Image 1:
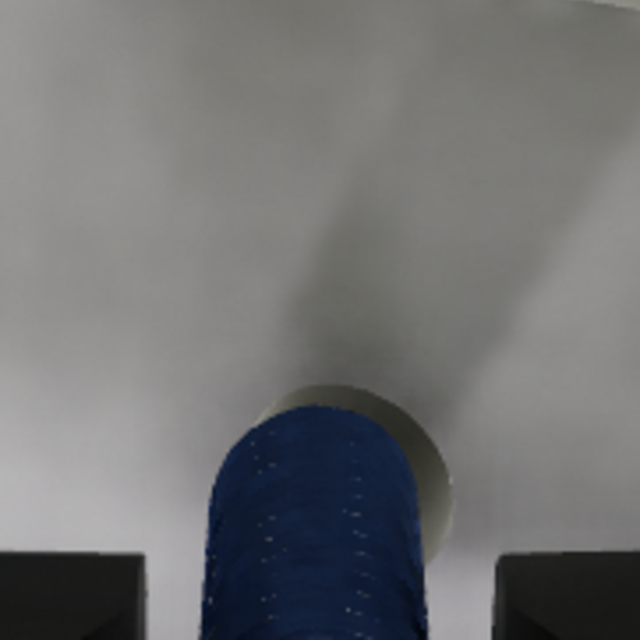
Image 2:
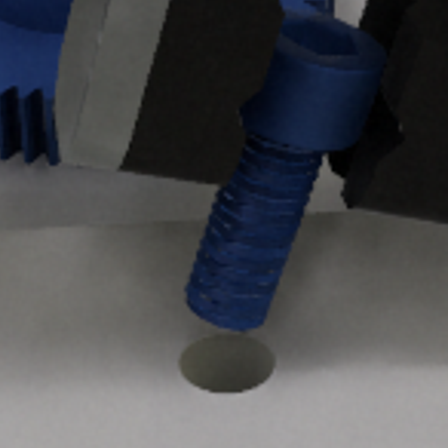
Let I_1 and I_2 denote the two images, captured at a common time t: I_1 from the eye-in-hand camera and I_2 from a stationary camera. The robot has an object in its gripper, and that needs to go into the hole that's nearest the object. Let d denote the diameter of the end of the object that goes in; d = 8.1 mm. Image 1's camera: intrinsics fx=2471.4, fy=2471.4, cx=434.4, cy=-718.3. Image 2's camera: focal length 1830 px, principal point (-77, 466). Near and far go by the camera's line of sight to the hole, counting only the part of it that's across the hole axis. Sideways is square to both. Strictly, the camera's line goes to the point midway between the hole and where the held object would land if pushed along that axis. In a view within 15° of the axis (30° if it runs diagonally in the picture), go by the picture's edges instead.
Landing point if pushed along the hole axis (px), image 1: (347, 430)
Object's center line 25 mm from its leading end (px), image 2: (307, 65)
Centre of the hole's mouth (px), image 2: (227, 361)
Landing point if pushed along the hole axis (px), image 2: (224, 343)
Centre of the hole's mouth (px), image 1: (346, 488)
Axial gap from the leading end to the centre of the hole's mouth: 4.6 mm
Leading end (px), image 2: (224, 306)
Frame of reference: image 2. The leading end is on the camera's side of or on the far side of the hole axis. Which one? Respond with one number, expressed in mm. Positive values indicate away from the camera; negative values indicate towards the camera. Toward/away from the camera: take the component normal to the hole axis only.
2.6
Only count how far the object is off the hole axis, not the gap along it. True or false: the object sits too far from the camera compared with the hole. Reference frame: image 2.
True
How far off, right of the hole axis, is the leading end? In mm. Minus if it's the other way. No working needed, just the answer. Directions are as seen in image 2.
-0.2
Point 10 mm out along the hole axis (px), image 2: (227, 278)
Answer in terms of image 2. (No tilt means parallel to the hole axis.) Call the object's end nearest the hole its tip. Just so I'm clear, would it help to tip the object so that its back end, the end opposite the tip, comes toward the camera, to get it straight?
Yes
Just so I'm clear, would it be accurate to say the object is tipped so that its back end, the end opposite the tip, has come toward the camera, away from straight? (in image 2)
No
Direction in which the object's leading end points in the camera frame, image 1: [-0.05, -0.03, 1.00]
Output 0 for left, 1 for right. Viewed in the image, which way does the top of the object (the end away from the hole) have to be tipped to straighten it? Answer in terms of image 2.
0
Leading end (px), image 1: (313, 499)
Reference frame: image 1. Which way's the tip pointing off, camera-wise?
Away from the camera.
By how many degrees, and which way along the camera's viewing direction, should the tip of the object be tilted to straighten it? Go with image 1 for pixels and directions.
14° toward the camera
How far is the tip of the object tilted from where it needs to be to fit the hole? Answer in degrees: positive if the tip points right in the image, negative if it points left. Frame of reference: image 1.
-13°
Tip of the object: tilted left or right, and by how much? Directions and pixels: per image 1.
Left by 13°
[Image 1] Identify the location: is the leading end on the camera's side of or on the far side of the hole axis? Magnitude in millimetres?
Camera's side, 2.4 mm
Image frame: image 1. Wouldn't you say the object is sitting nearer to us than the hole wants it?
Yes
